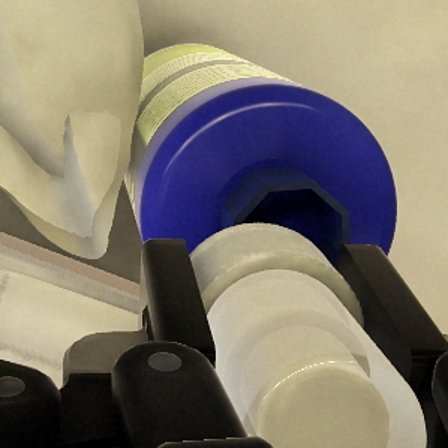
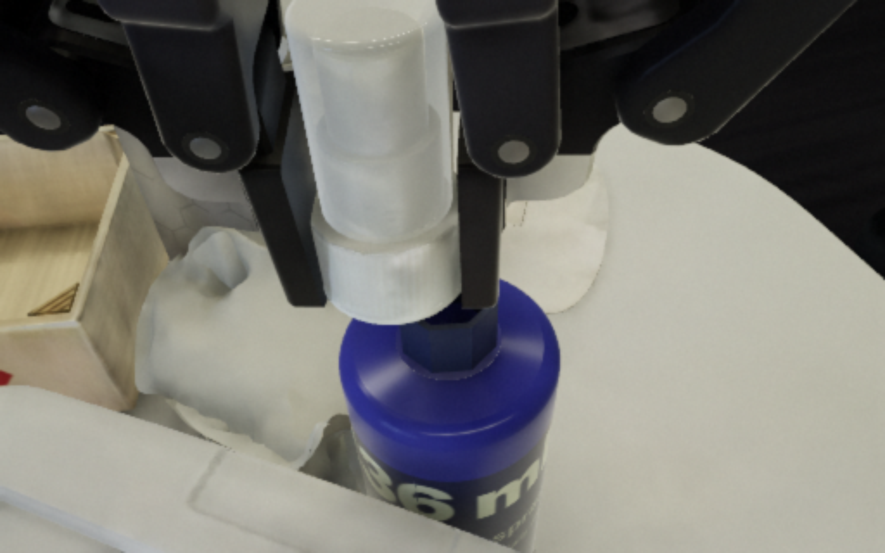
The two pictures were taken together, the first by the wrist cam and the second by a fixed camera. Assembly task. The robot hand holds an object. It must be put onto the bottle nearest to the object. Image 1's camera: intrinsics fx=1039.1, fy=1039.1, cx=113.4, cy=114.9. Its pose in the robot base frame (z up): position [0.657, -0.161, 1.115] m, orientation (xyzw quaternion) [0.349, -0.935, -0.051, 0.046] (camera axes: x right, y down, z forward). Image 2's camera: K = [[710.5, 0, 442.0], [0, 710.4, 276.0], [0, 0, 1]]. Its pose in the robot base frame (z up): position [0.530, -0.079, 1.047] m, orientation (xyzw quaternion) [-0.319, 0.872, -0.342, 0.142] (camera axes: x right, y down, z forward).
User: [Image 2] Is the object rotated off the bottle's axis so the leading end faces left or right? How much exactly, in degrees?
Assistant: 0 degrees
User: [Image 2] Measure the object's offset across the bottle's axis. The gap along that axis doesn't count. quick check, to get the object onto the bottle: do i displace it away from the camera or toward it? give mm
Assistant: away from the camera, 7 mm
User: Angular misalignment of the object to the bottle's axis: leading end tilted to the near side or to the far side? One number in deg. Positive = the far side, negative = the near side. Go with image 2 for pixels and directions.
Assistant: 0
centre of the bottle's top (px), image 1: x=292, y=239
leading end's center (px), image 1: x=254, y=305
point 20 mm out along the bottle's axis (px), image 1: x=320, y=270
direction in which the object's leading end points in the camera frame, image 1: [-0.05, -0.13, 0.99]
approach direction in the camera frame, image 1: [-0.05, -0.13, 0.99]
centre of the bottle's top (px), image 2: x=446, y=290
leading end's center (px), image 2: x=395, y=267
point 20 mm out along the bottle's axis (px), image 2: x=444, y=219
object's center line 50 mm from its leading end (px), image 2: x=365, y=12
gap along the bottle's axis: 15 mm
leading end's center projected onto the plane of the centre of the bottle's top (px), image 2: x=400, y=318
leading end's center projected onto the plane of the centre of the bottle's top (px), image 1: x=239, y=280
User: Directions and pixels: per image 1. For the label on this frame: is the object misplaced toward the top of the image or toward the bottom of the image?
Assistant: Bottom
